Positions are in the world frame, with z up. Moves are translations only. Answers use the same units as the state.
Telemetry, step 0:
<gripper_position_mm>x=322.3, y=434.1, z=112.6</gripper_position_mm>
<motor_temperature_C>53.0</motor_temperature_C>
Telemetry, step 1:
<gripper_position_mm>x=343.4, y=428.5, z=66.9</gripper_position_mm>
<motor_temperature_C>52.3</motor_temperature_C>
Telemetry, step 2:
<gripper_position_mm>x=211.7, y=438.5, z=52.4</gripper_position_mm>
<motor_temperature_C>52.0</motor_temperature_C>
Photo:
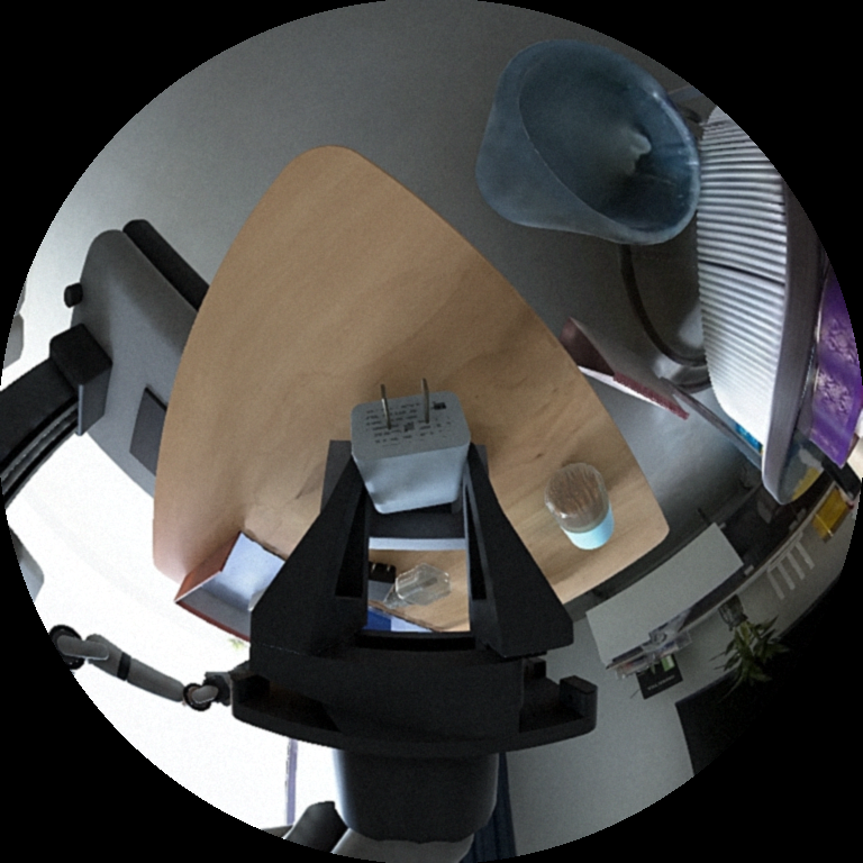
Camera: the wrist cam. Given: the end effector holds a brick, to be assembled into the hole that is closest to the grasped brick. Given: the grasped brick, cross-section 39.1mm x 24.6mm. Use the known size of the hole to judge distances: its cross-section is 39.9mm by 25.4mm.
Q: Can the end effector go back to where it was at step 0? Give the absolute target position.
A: x=322.3, y=434.1, z=112.6

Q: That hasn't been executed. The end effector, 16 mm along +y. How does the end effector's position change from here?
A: x=0.0, y=16.0, z=0.0
